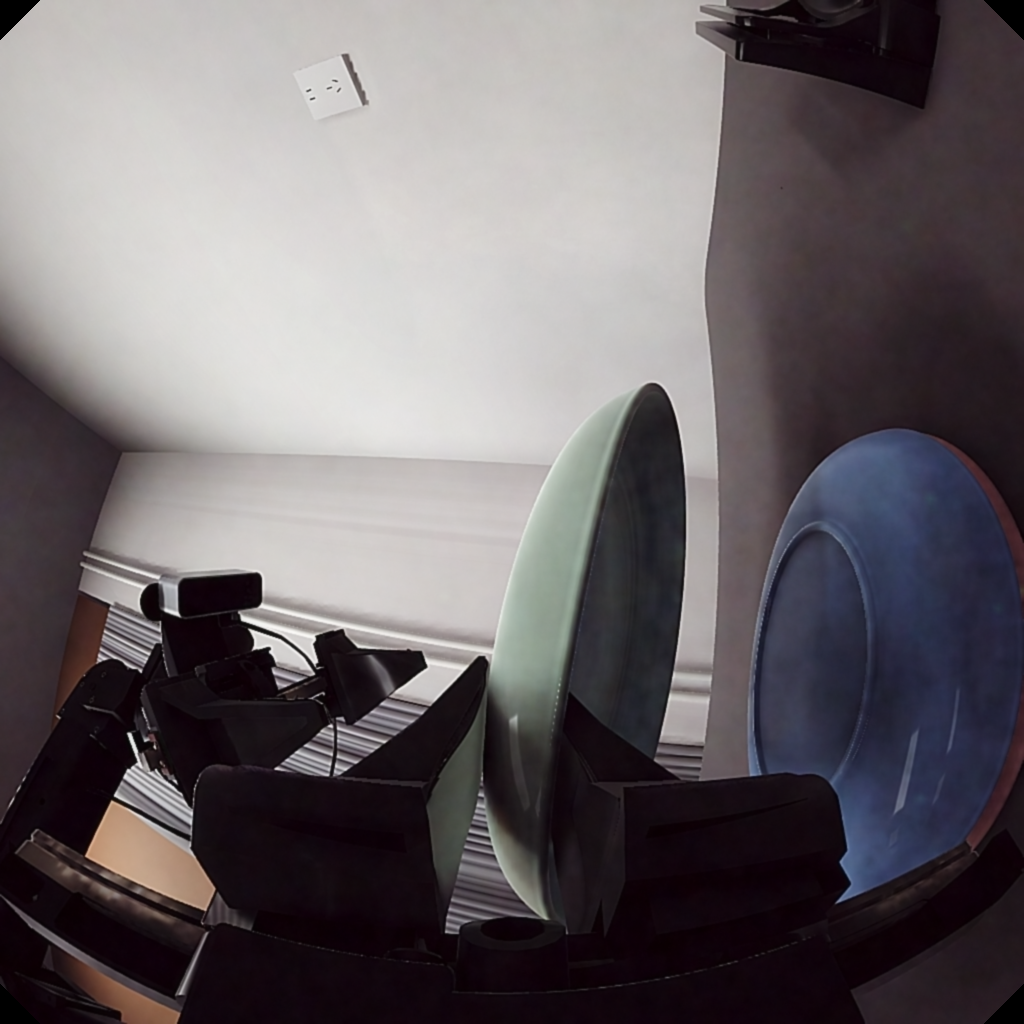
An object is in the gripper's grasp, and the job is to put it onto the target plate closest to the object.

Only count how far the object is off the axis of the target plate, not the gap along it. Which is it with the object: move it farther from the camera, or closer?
Move it farther from the camera, 12 mm.

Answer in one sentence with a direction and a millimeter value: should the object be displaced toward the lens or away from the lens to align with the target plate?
It should be displaced 12 mm away from the lens.

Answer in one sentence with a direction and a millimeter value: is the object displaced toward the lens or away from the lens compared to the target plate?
It is displaced 12 mm toward the lens.

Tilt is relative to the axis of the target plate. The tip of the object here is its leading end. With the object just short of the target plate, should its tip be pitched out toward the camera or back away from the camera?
Back away from the camera

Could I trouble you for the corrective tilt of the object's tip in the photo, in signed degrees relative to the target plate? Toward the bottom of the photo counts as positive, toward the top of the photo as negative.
-3°

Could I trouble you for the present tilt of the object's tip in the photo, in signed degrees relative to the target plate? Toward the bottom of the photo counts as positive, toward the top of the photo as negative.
+3°

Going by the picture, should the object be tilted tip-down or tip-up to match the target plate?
tip-up

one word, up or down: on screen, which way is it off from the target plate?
down

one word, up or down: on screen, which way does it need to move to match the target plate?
up

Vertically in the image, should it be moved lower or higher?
Higher
